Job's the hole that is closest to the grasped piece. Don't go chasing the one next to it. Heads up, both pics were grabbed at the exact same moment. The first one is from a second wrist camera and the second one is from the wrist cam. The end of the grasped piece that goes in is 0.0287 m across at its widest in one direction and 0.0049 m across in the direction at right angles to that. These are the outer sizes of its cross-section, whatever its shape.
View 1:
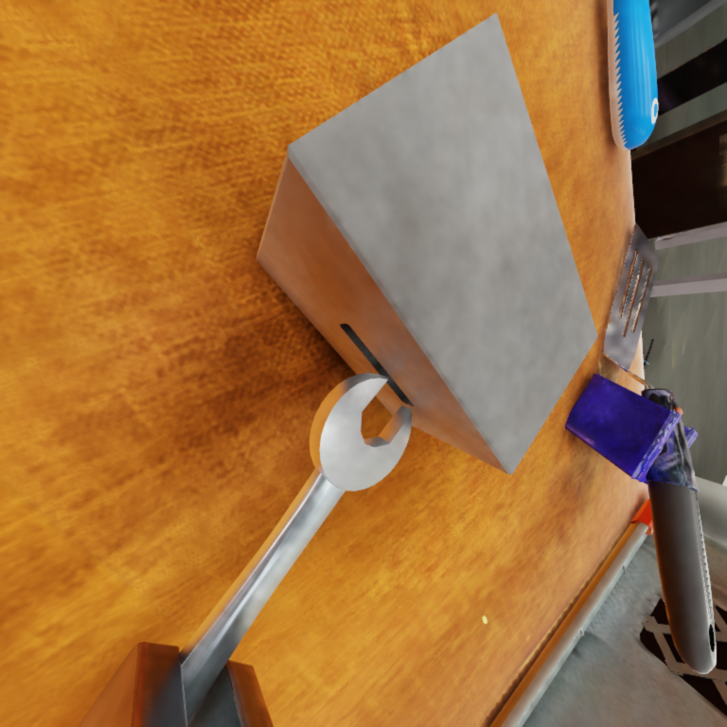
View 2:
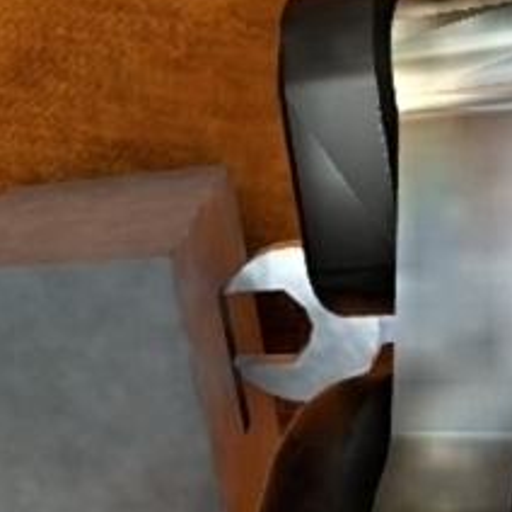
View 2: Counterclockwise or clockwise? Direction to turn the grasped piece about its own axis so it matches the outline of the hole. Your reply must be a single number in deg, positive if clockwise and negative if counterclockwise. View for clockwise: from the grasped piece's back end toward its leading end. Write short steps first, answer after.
Across its leading end, its midline runs from (221,284) to (238,371)
Matched to the hole, that would run from (219,287) to (240,368)
So it's rolled about 9° clockwise
Final answer: -9
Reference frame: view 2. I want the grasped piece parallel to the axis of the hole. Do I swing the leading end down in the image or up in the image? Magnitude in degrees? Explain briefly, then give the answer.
Leading end at (229,328)
10 mm back along its center line: (283,323)
If it were straight, that would be at (285,324)
The difference has a component of 0.7 px up in the image
At about 5.67 px/mm, that's 0.7 / 5.67 = 0.1 mm
Its back end leans asin(0.1 / 10) = 1° that way, so its leading end points down in the image
Final answer: Up, 1°
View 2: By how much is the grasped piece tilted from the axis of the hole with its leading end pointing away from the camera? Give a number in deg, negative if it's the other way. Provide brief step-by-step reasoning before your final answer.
Leading end at (229,328)
10 mm back along its center line: (283,323)
If it were straight, that would be at (285,324)
The difference has a component of 1.1 px closer to the camera
At about 1.12 px/mm, that's 1.1 / 1.12 = 1.0 mm
Its back end leans asin(1.0 / 10) = 6° that way, so its leading end points farther from the camera
Final answer: 6
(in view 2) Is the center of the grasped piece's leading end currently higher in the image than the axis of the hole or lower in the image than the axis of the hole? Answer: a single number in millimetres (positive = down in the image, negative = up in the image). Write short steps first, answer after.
Leading end at (229,328), hole at (234,362)
Gap along the axis ≈ 0.7 mm
Pushed straight in, it lands at (226,328)
Its miss has a component of 33.6 px up in the image
Scale that way ≈ 5.52 px/mm
Offset = 33.6 / 5.52 = 6.1 mm
Final answer: -6.1
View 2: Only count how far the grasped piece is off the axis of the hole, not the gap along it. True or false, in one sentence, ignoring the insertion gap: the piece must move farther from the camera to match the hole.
True, it must move farther from the camera.
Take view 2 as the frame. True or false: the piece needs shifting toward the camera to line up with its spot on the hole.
False
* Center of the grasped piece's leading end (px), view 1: (395,389)
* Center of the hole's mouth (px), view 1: (378,367)
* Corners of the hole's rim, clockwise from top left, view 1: (338,324), (347,323), (415,407), (402,402)
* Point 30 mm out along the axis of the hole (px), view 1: (292,461)
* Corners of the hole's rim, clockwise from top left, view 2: (223,282), (251,422), (245,438), (217,295)
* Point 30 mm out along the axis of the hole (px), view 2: (400,348)
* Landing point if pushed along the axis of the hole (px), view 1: (397,388)
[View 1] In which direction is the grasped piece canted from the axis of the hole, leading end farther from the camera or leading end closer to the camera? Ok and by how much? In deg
Farther, 2°
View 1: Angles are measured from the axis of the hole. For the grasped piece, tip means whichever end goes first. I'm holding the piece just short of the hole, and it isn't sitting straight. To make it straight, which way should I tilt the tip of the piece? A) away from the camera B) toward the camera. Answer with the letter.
B
